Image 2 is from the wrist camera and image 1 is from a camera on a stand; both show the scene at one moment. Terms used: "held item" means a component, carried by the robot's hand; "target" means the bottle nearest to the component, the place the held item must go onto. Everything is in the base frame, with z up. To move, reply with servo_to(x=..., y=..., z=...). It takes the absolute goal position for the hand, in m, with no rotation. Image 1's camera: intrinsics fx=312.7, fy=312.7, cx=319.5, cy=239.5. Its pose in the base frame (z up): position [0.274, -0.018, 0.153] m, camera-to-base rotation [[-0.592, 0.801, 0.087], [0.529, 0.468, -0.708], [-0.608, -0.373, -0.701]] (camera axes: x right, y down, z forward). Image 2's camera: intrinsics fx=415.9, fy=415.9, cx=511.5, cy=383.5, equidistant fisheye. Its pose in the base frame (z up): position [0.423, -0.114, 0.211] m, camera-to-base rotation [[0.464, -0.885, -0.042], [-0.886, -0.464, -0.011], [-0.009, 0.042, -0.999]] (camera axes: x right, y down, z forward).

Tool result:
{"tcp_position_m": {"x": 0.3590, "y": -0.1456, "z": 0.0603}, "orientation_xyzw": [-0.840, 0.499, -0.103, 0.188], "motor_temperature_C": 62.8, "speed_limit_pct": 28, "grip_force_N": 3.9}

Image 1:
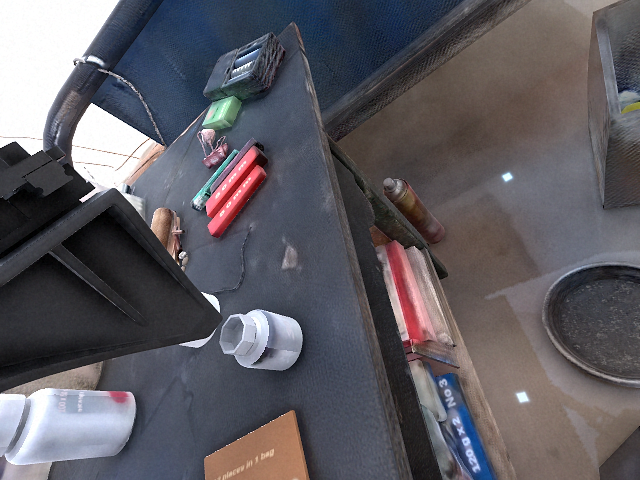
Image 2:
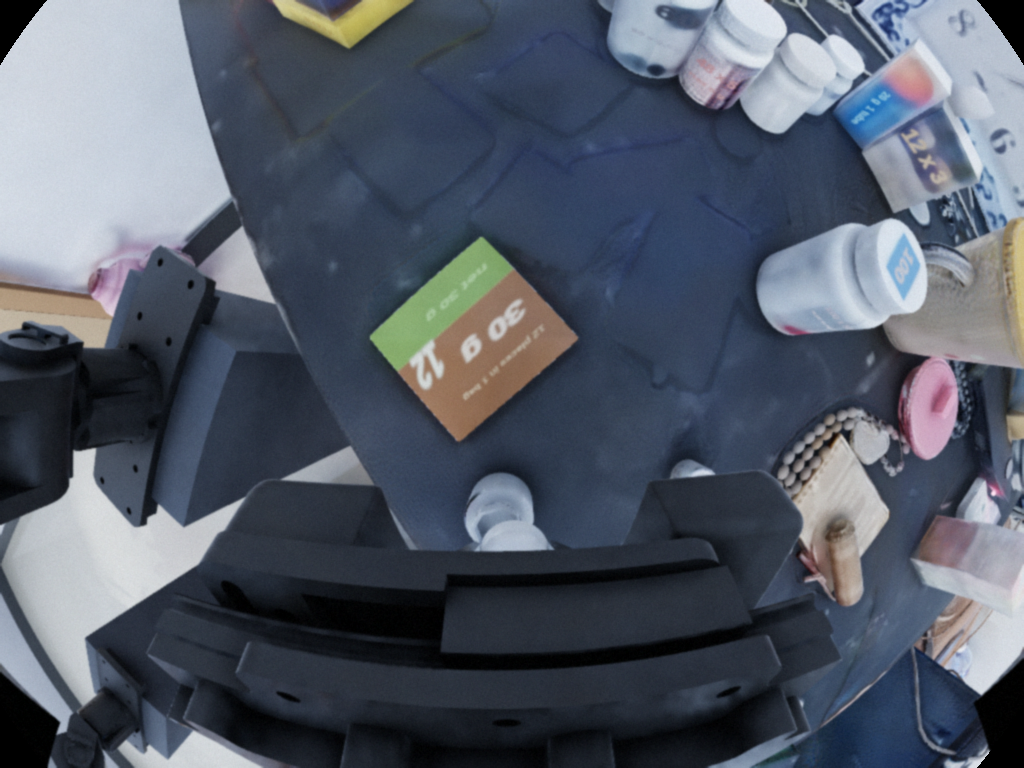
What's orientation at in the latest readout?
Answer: [-0.840, 0.499, -0.103, 0.188]
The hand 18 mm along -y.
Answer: servo_to(x=0.3590, y=-0.1636, z=0.0603)
